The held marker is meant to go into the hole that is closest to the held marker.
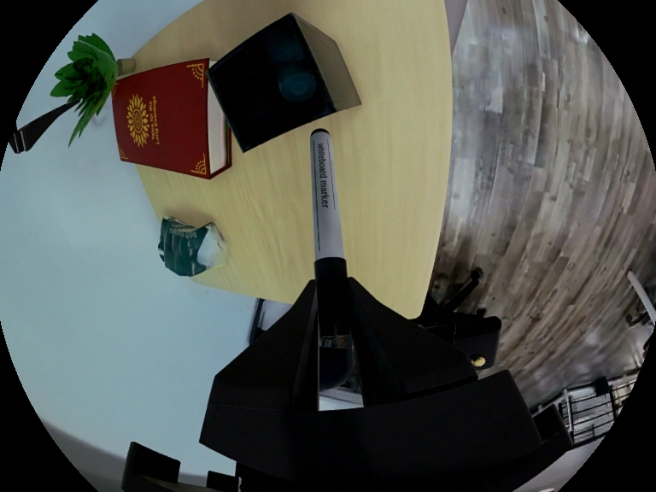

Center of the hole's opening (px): (299, 88)
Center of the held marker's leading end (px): (320, 134)
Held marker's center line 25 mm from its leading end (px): (321, 156)
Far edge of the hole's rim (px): (301, 94)
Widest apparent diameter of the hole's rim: 17 px
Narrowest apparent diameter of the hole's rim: 13 px
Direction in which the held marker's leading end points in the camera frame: [-0.07, -0.91, 0.40]
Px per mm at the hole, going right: 1.0
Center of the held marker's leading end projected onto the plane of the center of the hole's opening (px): (298, 83)
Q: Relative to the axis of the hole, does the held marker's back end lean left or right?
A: Left
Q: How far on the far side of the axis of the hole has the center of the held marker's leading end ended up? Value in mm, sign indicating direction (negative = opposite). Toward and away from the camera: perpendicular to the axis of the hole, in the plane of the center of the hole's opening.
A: -6.2
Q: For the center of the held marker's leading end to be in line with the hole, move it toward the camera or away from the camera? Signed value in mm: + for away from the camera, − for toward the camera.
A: 6.2
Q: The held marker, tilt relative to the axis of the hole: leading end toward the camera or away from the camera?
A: Away
